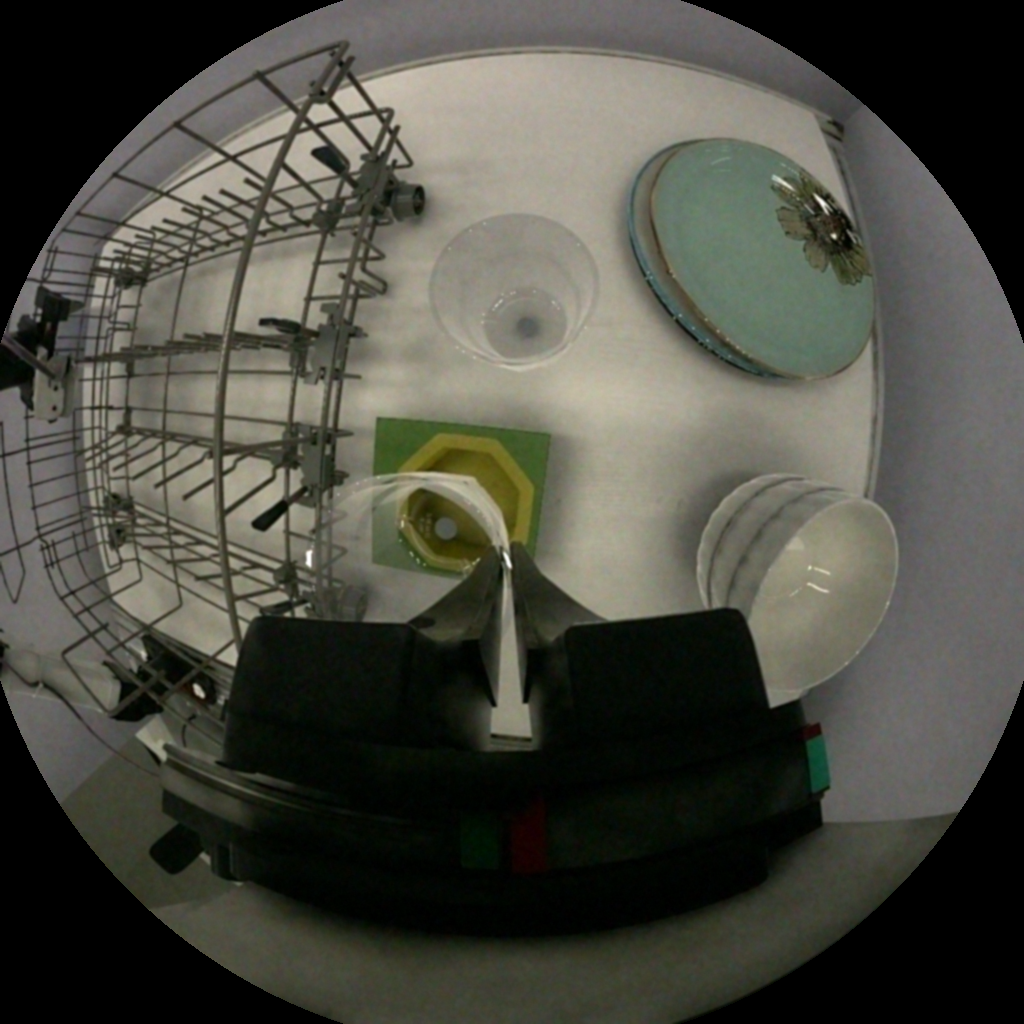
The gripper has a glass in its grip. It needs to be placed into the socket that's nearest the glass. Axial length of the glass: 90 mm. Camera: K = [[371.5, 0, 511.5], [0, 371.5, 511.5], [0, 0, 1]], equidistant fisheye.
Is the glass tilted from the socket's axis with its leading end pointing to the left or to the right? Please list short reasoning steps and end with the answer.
Leading end at (448, 525)
50 mm back along its center line: (427, 553)
If it were straight, that would be at (418, 554)
The difference has a component of 8.9 px to the right
At about 2.0 px/mm, that's 8.9 / 2.0 = 4.4 mm
Its back end leans asin(4.4 / 50) = 5° that way, so its leading end points to the left
Answer: Left
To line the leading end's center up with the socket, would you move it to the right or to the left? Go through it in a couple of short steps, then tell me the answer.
Leading end at (448, 525), socket at (460, 506)
Gap along the axis ≈ 9.1 mm
Pushed straight in, it lands at (452, 521)
Its miss has a component of 9.3 px to the left
Scale that way ≈ 1.58 px/mm
Offset = 9.3 / 1.58 = 5.9 mm
Answer: Right
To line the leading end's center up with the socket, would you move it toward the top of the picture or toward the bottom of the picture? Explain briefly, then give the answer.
Leading end at (448, 525), socket at (460, 506)
Gap along the axis ≈ 9.1 mm
Pushed straight in, it lands at (452, 521)
Its miss has a component of 15.9 px toward the bottom of the picture
Scale that way ≈ 1.59 px/mm
Offset = 15.9 / 1.59 = 10.0 mm
Answer: Up
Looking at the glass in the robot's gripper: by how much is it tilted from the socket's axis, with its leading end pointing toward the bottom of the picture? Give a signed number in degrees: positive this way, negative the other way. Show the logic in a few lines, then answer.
Leading end at (448, 525)
50 mm back along its center line: (427, 553)
If it were straight, that would be at (418, 554)
The difference has a component of 1.4 px toward the top of the picture
At about 2.02 px/mm, that's 1.4 / 2.02 = 0.7 mm
Its back end leans asin(0.7 / 50) = 1° that way, so its leading end points toward the bottom of the picture
Answer: +1
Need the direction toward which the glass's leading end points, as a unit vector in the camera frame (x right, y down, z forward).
[0.03, -0.22, 0.97]
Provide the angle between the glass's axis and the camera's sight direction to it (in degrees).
19°
